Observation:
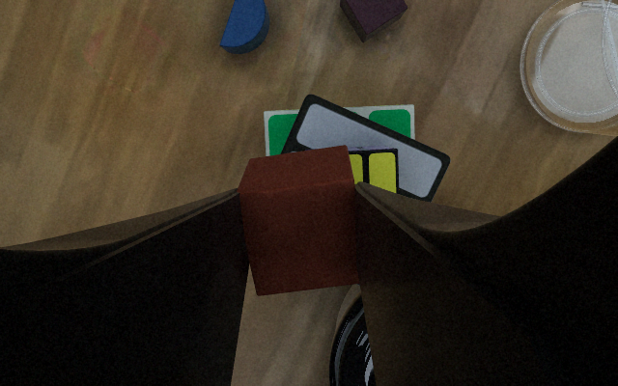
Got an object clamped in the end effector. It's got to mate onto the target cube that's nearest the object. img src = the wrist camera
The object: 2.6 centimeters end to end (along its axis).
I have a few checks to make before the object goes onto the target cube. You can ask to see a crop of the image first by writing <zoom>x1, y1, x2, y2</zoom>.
<zoom>110, 0, 460, 350</zoom>
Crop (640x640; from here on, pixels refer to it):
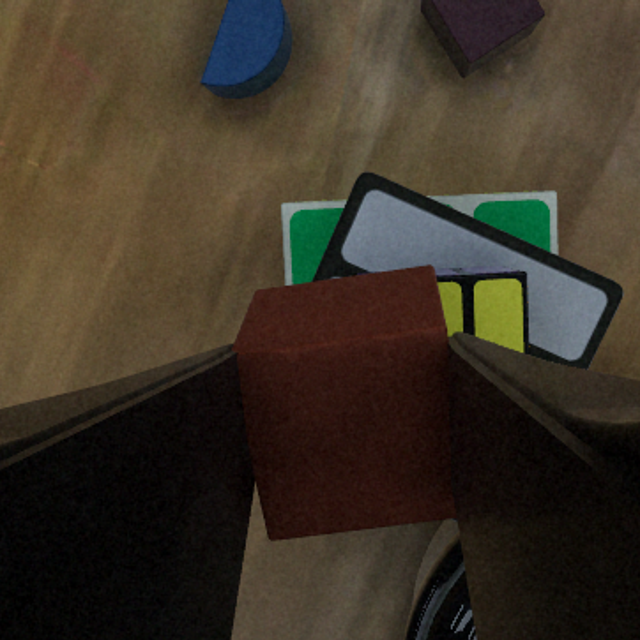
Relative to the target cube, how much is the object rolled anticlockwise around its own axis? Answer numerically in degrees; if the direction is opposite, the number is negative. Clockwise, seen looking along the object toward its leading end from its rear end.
6
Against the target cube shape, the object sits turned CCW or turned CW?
CCW
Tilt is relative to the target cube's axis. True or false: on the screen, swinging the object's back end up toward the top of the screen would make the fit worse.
False
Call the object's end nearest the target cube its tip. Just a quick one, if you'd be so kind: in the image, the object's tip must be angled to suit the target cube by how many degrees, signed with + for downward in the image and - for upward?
+14°
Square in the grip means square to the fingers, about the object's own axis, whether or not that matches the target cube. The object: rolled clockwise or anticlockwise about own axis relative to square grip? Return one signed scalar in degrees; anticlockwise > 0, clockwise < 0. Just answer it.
6
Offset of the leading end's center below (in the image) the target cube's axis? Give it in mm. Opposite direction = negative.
-2.7
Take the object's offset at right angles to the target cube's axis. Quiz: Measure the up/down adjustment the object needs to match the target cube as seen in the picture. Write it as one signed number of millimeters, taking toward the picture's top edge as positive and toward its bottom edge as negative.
-2.7 mm
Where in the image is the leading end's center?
(357, 359)
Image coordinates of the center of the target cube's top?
(440, 365)
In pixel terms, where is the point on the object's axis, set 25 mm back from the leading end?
(353, 438)
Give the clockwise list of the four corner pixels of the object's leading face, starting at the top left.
(253, 289), (433, 263), (454, 425), (287, 447)
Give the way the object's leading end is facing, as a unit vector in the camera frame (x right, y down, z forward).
[0.01, -0.37, 0.93]
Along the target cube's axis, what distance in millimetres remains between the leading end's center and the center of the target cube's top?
Hard to tell when looking along the axis: probably 4 to 19 mm. A side view would settle it.
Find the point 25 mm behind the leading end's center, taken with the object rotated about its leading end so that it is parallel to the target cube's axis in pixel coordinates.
(350, 388)
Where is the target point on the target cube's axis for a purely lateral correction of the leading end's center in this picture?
(445, 378)
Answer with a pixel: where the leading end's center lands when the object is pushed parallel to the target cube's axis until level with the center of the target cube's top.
(359, 348)
